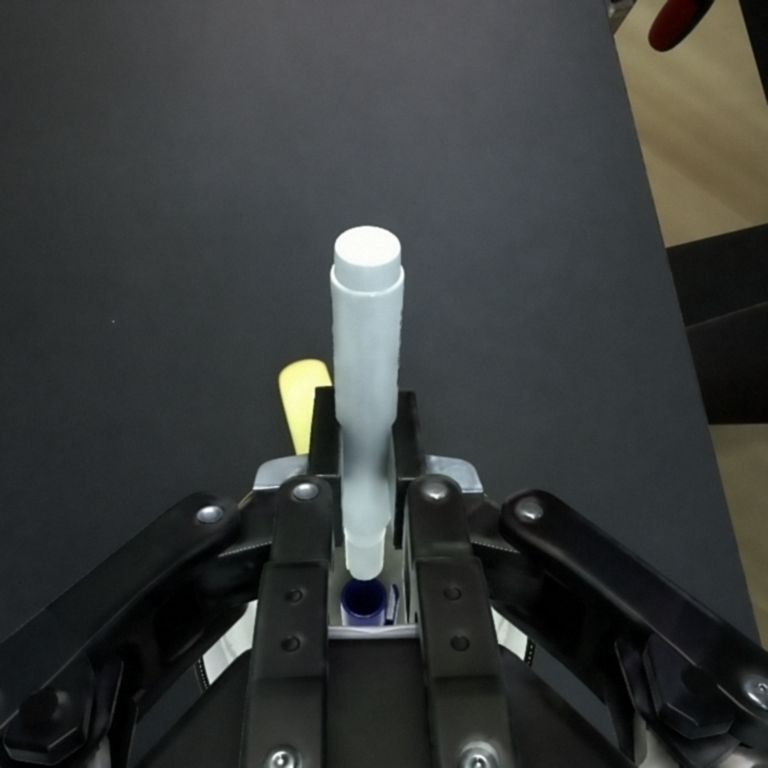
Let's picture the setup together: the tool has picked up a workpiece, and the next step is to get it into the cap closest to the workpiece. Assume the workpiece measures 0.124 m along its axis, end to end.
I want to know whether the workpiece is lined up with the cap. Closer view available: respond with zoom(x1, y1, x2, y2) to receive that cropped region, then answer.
zoom(270, 450, 440, 620)
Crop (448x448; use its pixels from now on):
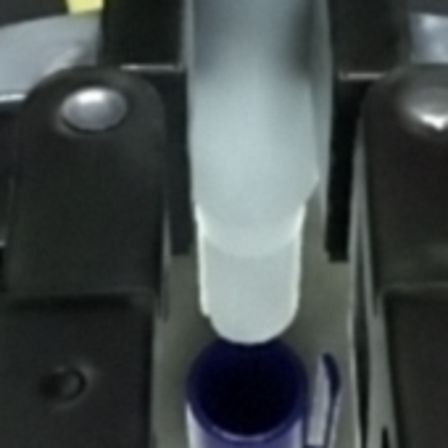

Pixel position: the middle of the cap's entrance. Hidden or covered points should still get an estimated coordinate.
[247, 386]

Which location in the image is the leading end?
[249, 298]

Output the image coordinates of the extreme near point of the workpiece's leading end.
[249, 343]

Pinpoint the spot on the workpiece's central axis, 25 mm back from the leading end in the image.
[250, 188]

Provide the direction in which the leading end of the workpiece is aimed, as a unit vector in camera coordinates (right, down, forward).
[-0.03, 0.68, 0.73]

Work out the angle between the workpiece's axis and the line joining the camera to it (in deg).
28

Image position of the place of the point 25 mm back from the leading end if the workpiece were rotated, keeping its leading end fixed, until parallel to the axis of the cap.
[249, 186]

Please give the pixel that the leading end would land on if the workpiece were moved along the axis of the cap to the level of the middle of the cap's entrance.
[249, 372]

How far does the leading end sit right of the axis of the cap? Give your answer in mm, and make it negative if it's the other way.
0

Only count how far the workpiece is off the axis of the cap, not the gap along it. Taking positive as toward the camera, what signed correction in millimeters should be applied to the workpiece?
+2 mm
